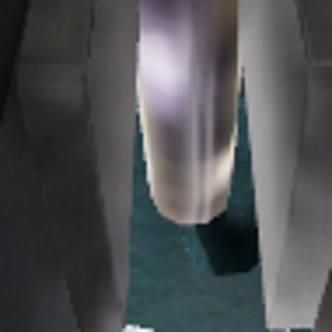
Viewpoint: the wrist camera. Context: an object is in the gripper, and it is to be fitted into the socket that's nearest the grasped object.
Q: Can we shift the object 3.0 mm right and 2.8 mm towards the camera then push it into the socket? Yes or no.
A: No. Swing the object's back end 9 deg left, pivoting on its leading end. Then make that move, and guide it straight in.
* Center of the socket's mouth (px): (229, 234)
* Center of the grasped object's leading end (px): (190, 191)
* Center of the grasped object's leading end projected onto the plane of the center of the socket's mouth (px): (203, 225)
